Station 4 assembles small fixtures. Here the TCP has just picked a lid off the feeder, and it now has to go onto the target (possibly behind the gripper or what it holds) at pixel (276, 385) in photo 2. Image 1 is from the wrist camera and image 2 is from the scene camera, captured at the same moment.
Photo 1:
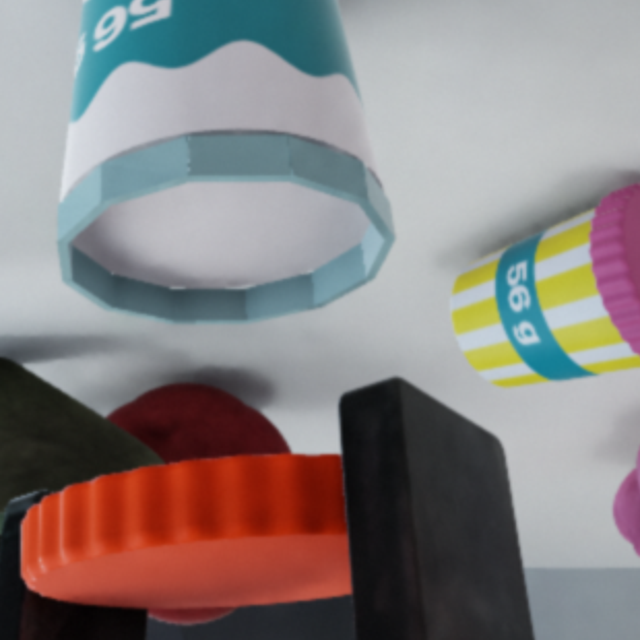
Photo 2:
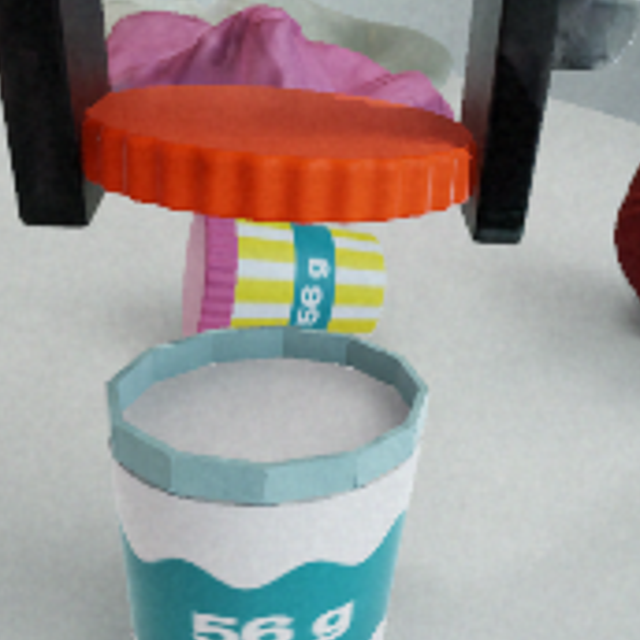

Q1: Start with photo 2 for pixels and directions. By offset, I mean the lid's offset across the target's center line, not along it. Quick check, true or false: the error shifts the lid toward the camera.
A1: False

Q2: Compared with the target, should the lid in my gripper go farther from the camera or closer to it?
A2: It should go closer to the camera.

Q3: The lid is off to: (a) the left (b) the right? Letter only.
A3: b
